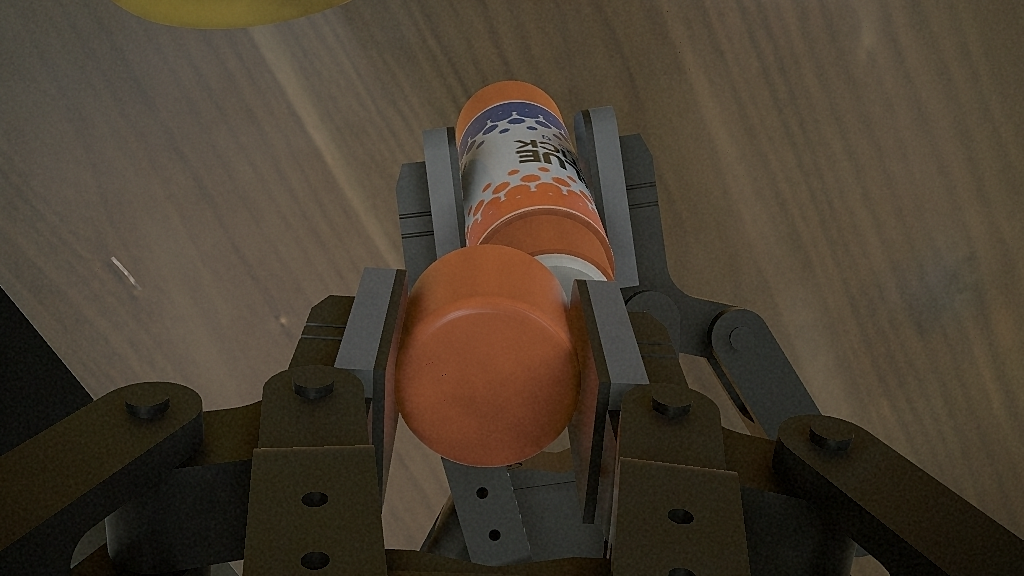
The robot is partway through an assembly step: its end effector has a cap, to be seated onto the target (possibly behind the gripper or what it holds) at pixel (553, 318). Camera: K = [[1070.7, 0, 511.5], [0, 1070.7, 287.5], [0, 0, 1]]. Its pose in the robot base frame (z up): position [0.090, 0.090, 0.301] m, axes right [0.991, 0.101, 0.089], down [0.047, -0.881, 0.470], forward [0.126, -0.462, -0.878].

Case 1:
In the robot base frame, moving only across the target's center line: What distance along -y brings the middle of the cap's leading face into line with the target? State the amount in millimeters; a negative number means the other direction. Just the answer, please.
4
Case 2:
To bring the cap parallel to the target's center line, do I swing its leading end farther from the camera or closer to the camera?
closer
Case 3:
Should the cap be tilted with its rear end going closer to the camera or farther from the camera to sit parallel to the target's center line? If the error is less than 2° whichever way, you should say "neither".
farther
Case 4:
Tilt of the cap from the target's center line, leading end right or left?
right
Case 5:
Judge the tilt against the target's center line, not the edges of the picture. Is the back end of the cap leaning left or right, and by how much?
Left, 3°
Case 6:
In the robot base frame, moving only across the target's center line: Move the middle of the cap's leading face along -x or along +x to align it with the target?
+x
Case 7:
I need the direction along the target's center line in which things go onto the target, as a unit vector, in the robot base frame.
[0.00, 0.00, -1.00]
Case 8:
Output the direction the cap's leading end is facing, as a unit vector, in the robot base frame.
[0.08, -0.13, -0.99]
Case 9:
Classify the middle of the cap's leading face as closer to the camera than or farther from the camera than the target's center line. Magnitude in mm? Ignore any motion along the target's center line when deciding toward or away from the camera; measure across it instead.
7 mm closer
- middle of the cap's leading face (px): [487, 322]
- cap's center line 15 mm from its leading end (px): [487, 360]
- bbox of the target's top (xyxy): [489, 261, 617, 373]
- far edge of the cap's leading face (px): [502, 396]
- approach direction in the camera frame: [-0.09, -0.47, 0.88]
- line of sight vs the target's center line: 31°
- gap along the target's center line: 9 mm
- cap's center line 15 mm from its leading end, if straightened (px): [494, 371]
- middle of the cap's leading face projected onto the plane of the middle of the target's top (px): [484, 298]
